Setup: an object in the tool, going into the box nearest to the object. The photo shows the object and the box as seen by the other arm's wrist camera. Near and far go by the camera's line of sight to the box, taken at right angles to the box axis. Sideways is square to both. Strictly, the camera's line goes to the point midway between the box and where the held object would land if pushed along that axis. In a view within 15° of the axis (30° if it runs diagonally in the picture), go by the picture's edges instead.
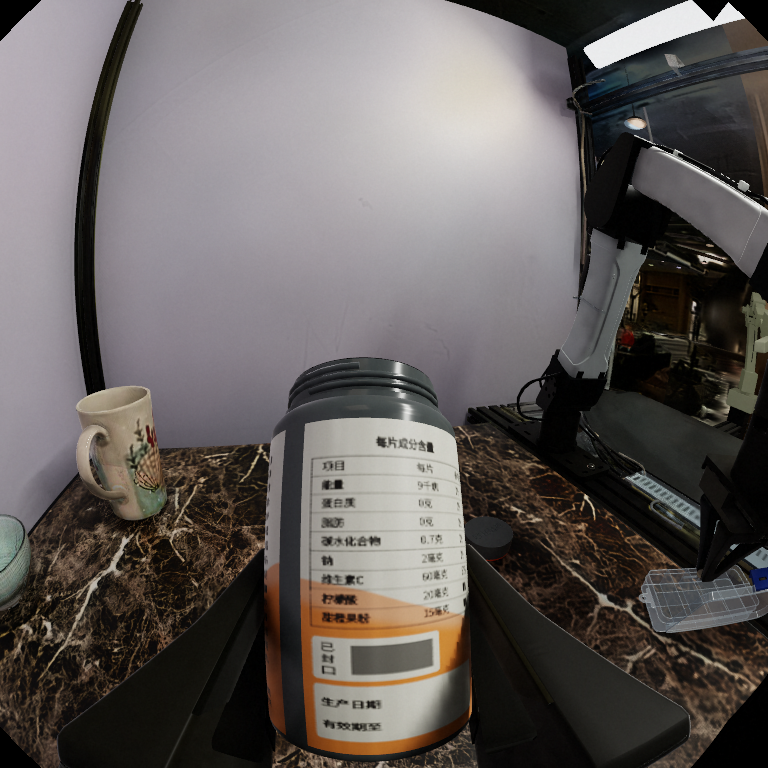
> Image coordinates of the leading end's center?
(701, 575)
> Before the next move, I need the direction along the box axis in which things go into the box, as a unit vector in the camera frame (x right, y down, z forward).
[-0.02, 0.96, 0.28]
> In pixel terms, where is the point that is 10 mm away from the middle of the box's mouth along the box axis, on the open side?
(706, 570)
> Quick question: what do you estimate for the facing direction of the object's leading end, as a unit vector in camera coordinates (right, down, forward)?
[-0.01, 0.95, 0.30]
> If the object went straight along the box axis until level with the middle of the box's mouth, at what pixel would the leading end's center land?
(696, 584)
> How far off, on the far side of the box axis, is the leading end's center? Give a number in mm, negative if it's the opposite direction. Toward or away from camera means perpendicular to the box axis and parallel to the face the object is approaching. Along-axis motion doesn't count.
-13.2
